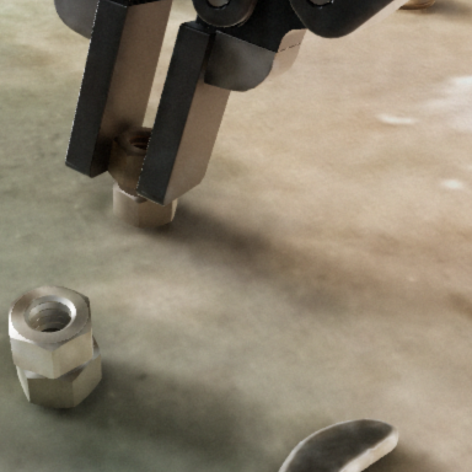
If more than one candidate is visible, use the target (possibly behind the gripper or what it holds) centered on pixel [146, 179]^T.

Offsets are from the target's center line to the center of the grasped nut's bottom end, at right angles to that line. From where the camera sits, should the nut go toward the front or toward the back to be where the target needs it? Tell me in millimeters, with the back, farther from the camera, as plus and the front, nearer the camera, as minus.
+3.0 mm
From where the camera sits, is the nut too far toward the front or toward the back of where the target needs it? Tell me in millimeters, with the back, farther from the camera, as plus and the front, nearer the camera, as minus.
-3.0 mm
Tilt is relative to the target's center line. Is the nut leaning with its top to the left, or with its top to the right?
Top to the right
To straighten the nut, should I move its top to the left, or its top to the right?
Top to the left
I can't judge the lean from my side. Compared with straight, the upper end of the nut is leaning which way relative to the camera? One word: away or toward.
away
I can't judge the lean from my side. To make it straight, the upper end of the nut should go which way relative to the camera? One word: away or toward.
toward
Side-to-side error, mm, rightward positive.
-1.5 mm
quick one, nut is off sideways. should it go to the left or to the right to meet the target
to the right
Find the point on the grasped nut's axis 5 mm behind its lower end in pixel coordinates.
(143, 155)
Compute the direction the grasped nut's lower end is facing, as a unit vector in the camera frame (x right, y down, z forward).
[-0.17, 0.82, 0.54]
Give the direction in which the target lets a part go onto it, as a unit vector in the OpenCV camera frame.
[-0.01, 0.76, 0.65]
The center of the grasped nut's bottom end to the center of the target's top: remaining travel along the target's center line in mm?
3.7 mm
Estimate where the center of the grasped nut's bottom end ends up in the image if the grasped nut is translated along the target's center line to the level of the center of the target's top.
(139, 187)
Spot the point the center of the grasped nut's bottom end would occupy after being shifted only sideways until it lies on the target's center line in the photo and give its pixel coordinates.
(146, 167)
